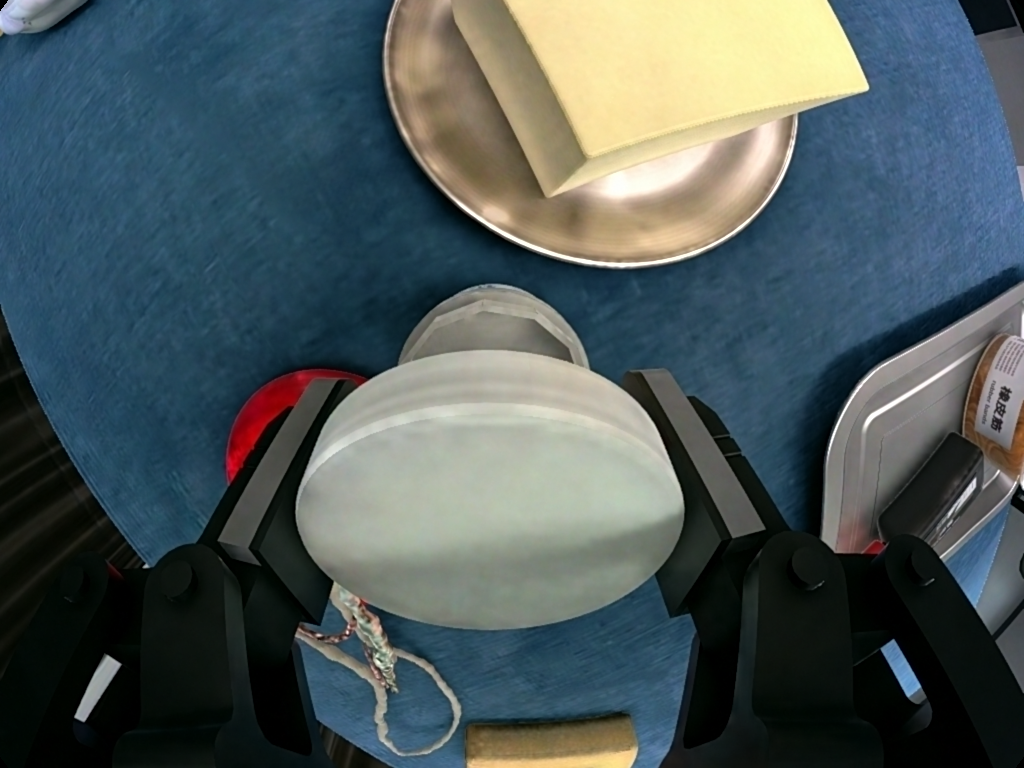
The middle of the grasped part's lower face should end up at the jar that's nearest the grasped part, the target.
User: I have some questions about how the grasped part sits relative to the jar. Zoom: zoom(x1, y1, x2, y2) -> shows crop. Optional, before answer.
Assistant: zoom(170, 238, 700, 768)
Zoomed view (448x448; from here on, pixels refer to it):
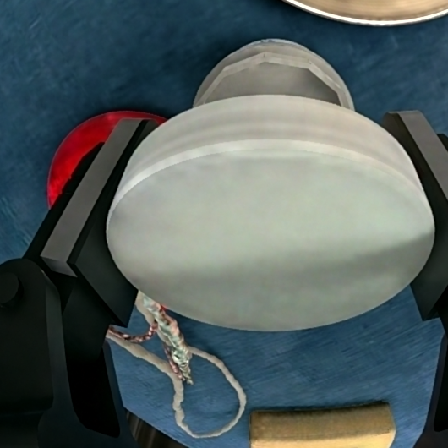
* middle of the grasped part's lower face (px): (270, 220)
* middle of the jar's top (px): (272, 141)
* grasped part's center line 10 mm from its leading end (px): (270, 269)
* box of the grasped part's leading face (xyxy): [122, 93, 417, 289]
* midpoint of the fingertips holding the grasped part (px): (271, 157)
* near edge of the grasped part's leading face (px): (273, 92)
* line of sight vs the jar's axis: 21°
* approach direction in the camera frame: [-0.04, -0.31, 0.95]
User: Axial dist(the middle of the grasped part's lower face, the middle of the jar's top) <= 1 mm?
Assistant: no
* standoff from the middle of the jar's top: 38.4 mm
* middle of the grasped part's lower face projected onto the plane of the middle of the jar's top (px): (271, 142)
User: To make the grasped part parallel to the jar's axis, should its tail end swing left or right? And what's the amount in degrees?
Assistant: 1° left
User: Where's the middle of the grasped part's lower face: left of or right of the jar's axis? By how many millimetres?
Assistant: 0.2 mm left
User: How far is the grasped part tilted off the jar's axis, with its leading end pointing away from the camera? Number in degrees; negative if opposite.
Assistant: -19
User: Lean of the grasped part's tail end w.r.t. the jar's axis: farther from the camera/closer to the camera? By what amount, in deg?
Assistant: 19° farther
